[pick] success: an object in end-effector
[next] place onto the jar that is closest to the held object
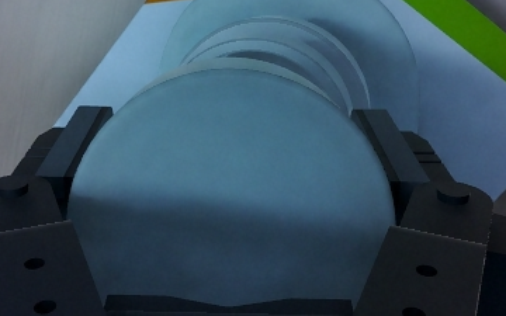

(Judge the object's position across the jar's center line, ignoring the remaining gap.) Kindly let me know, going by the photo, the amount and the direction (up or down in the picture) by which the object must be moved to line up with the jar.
Up, 6.8 mm
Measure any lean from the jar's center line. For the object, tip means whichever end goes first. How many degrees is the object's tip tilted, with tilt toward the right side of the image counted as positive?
-11°
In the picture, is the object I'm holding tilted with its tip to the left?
Yes
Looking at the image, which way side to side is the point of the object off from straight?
Left
